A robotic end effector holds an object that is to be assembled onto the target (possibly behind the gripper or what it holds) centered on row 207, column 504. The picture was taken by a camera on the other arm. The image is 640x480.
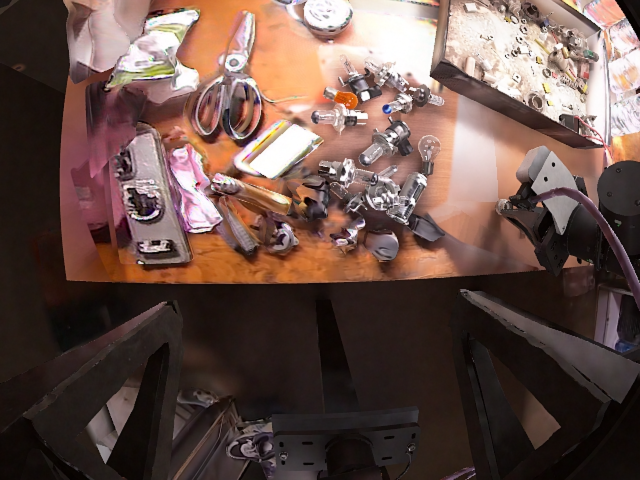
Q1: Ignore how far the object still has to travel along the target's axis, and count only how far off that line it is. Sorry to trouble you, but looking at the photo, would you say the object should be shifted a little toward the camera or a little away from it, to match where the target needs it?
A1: away
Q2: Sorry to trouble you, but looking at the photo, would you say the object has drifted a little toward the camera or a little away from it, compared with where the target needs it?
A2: toward
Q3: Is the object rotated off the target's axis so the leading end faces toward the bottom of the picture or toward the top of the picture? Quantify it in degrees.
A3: Hard to tell from this view: probably between 6 degrees up and 28 degrees down. A closer look or another angle would help.
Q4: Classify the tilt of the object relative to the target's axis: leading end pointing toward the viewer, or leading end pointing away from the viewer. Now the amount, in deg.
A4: Hard to tell from this view: probably between 25 degrees toward and 8 degrees away. A closer look or another angle would help.
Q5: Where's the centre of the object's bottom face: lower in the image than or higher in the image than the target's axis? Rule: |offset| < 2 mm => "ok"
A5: ok
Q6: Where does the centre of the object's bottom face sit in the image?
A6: x=505, y=207
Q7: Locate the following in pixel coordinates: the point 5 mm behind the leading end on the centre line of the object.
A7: x=507, y=207
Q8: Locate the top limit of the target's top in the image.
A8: x=504, y=199
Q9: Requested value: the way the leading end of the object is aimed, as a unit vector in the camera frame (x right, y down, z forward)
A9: [-0.04, -0.07, 1.00]
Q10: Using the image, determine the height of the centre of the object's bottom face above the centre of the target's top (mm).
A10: 7.0 mm
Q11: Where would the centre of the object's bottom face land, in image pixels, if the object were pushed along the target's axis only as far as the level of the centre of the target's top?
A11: x=502, y=207
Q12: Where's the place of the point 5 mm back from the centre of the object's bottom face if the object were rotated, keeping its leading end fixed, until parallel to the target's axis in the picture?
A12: x=507, y=207
